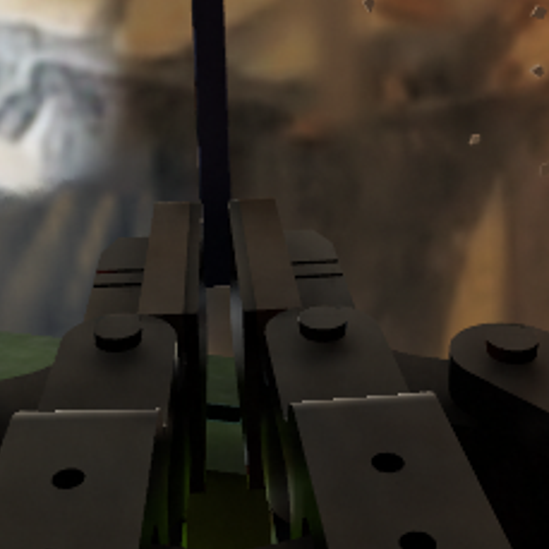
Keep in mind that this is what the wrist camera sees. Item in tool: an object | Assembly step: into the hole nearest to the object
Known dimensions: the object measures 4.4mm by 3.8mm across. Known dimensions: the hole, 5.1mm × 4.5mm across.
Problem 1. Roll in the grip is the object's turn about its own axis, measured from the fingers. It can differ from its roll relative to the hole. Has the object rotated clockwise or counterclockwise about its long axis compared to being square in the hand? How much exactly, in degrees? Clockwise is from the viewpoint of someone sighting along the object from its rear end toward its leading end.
Hard to tell from this view: probably between 5° clockwise and 32° counterclockwise. A closer look or another angle would help.
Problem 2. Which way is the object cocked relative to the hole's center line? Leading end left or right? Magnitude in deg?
6° right
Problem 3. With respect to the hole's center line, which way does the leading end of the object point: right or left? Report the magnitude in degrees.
6° right
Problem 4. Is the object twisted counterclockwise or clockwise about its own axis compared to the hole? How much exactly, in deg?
Can't tell exactly from this view: probably between 2° counterclockwise and 39° counterclockwise. A closer look or another angle would help.
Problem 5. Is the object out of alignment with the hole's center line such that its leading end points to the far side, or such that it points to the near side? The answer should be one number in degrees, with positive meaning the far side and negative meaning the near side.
-3
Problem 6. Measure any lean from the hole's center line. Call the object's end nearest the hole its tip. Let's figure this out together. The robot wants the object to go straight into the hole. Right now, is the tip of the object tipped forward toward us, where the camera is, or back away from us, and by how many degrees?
Forward toward us, 3 degrees.
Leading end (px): (218, 283)
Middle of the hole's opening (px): (223, 413)
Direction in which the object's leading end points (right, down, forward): [0.04, 1.00, 0.07]
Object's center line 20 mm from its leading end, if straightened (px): (229, 146)
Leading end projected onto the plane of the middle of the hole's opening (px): (208, 413)
